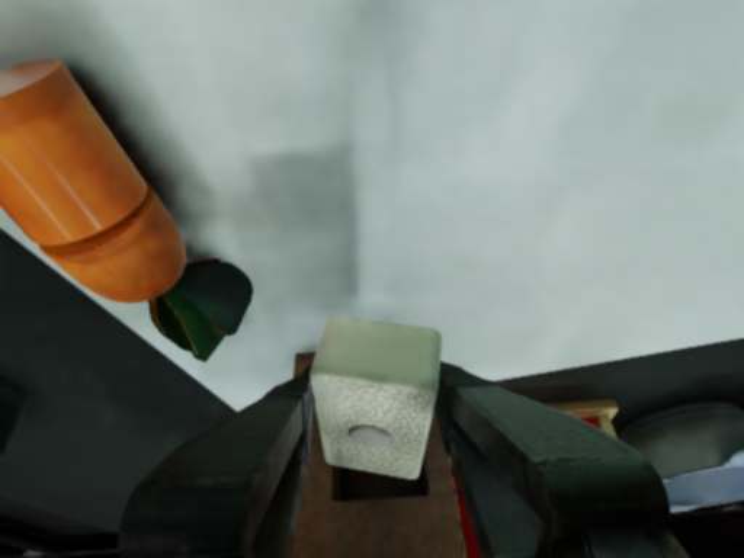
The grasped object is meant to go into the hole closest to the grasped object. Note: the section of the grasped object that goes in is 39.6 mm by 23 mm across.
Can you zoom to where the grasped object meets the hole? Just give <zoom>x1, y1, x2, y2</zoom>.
<zoom>280, 328, 510, 558</zoom>
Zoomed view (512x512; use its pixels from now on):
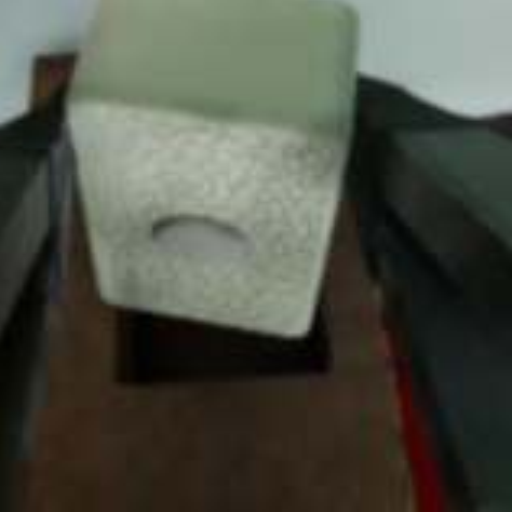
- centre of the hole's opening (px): [220, 307]
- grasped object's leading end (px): [212, 262]
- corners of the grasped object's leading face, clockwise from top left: [133, 191], [315, 222], [301, 341], [104, 305]
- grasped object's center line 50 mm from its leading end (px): [208, 127]
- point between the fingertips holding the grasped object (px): [205, 87]
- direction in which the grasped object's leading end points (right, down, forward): [0.02, 0.70, 0.72]
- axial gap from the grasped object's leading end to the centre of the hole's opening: 25.1 mm
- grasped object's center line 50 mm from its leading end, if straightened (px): [190, 143]
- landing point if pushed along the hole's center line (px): [220, 305]
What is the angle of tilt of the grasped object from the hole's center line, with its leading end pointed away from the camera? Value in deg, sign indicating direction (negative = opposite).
-2
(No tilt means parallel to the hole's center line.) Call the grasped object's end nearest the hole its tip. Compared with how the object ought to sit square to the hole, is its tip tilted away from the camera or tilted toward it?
Toward it
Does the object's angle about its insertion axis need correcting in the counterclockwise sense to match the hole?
Yes.
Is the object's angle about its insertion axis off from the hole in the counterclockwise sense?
No.
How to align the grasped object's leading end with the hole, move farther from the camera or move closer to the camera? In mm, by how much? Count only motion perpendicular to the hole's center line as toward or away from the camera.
closer, 0.3 mm
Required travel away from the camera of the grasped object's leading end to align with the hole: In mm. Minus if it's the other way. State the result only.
-0.3
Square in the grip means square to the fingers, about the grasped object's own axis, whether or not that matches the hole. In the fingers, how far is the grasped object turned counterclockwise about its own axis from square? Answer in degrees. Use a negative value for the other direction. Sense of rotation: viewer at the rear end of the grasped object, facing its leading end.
-13
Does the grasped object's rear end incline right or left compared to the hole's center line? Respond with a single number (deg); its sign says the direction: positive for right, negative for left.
+4
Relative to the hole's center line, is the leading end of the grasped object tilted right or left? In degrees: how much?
left, 4°
